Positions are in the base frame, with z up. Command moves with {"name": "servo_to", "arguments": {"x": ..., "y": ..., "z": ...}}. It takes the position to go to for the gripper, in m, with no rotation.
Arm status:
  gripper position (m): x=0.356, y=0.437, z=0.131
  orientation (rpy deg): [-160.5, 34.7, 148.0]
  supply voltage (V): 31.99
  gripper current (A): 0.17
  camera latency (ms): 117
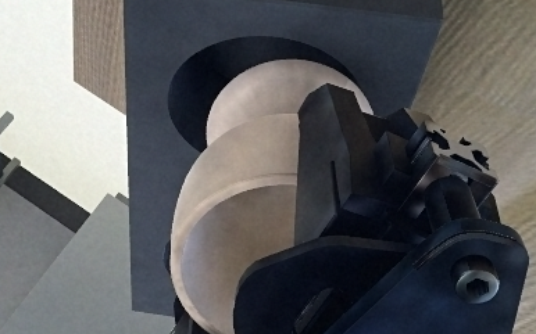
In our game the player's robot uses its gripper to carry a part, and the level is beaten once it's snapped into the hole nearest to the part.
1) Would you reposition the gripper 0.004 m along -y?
{"name": "servo_to", "arguments": {"x": 0.356, "y": 0.433, "z": 0.131}}
